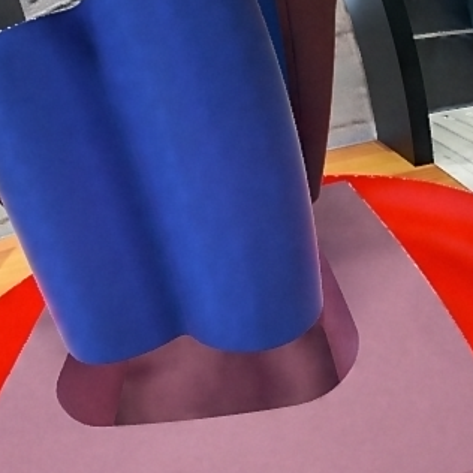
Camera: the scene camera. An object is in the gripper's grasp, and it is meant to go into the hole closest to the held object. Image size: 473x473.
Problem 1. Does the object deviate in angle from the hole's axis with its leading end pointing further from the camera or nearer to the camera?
nearer
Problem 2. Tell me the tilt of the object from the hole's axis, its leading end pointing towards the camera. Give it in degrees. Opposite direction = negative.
6
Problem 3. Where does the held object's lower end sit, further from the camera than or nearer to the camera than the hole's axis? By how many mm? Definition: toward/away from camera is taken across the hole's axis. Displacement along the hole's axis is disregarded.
further, 2.1 mm
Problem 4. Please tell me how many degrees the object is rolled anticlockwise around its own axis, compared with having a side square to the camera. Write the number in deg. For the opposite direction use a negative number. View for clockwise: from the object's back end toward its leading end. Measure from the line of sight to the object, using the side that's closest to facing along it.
-14
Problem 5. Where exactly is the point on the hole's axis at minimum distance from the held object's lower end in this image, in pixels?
(196, 292)
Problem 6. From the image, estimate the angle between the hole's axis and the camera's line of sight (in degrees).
54°
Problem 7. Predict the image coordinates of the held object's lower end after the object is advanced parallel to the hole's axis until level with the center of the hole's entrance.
(200, 299)
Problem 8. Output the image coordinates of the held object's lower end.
(196, 284)
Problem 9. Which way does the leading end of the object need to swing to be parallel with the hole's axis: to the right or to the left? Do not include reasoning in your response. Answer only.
right
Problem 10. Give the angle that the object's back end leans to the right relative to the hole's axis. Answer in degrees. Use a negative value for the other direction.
2
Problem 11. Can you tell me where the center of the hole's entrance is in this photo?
(201, 307)
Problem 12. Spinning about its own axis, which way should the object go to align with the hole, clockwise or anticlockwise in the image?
It should go anticlockwise.
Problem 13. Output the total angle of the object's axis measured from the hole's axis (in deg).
6°
